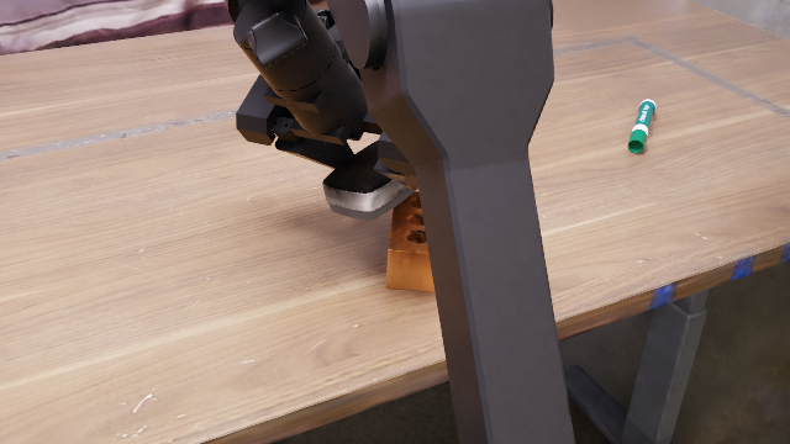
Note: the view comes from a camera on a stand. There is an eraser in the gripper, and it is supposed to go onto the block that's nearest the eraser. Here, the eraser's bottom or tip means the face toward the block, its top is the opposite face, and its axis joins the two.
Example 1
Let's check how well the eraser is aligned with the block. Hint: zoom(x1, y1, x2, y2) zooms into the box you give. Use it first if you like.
zoom(290, 90, 510, 310)
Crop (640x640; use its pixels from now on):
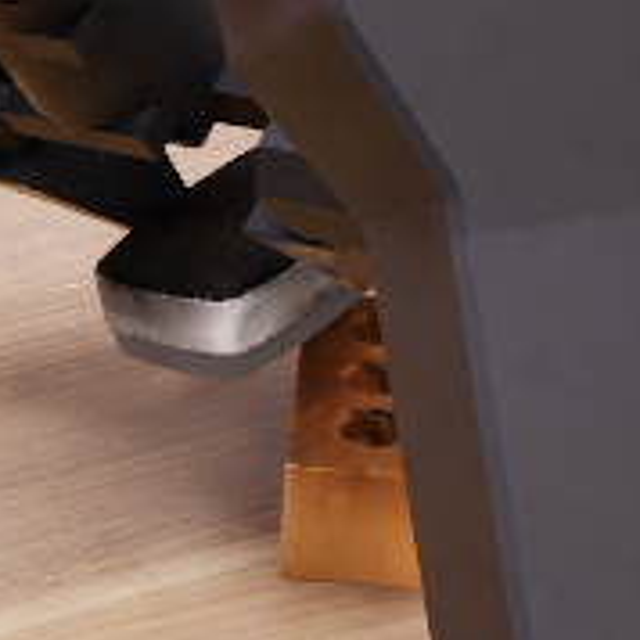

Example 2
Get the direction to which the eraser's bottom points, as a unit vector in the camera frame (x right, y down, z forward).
[0.11, 0.87, 0.48]

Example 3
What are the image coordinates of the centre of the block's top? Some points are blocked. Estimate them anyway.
(372, 378)

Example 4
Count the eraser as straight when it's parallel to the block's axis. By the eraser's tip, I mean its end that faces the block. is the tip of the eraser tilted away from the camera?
no

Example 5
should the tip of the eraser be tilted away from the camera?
yes

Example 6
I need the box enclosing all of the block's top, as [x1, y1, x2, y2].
[284, 289, 451, 478]

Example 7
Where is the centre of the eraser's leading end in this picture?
(277, 289)

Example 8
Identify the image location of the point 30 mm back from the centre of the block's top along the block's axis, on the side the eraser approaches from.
(379, 289)

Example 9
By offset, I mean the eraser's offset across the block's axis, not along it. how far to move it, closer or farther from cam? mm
closer, 8.4 mm

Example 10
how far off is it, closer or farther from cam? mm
farther, 8.4 mm

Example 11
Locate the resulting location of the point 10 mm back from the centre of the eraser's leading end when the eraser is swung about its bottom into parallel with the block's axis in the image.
(279, 259)

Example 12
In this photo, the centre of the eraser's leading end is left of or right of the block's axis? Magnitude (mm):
29.5 mm left

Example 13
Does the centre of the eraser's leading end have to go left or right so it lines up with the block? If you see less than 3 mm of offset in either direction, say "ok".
Right

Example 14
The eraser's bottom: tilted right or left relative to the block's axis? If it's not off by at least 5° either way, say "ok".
Right

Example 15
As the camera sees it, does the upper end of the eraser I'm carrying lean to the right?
No
